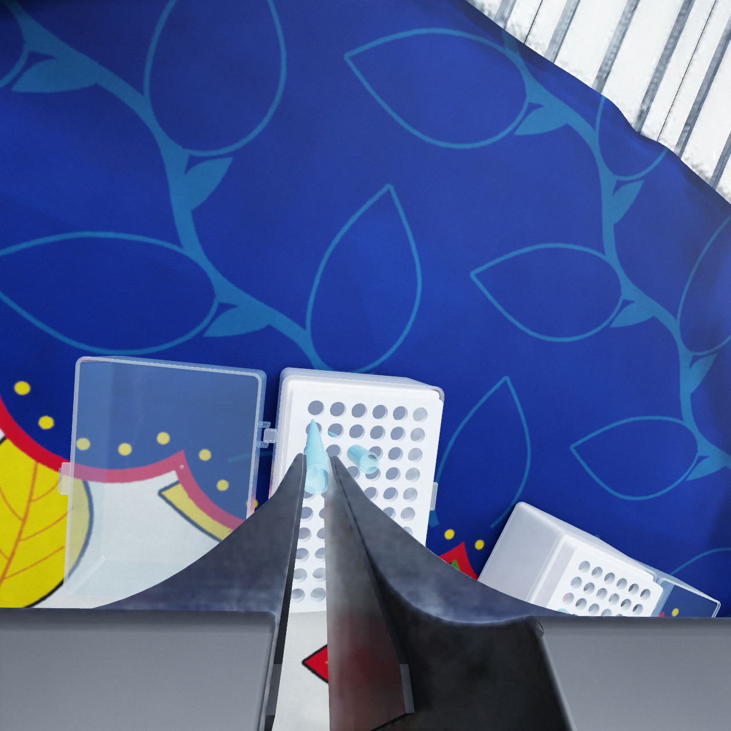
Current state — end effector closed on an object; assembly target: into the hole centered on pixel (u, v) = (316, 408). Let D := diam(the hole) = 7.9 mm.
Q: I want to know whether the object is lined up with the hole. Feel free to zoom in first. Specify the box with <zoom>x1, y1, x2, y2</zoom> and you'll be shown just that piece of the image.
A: <zoom>250, 380, 350, 480</zoom>
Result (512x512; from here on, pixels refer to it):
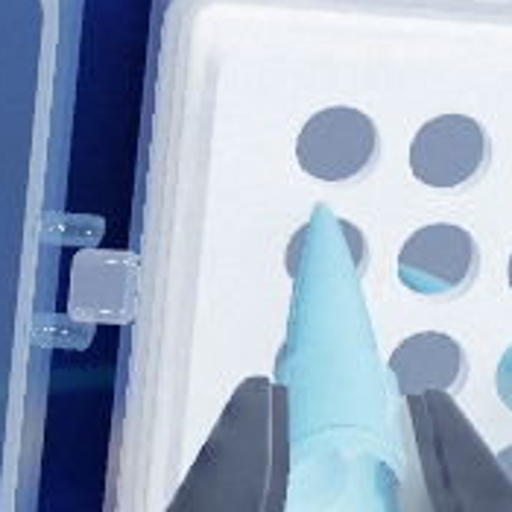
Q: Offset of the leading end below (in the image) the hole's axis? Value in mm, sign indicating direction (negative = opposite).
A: 5.2
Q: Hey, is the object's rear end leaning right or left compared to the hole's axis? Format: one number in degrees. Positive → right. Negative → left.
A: -5.8
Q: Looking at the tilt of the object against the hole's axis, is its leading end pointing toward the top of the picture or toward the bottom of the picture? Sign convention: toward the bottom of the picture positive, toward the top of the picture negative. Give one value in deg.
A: -0.8
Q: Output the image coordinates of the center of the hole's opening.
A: (338, 148)
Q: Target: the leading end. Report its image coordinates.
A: (321, 208)
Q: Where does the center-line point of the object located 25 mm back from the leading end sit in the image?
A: (326, 286)
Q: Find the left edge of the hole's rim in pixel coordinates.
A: (295, 151)
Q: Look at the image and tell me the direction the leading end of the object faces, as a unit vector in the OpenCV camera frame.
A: [-0.14, -0.12, 0.98]
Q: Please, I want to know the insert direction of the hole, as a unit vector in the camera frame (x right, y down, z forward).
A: [-0.24, -0.11, 0.97]
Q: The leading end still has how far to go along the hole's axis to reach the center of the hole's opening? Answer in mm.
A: Hard to tell from nearly end-on: roughly 0 to 18 mm. A side view would help.
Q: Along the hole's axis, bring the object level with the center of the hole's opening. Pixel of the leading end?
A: (319, 204)
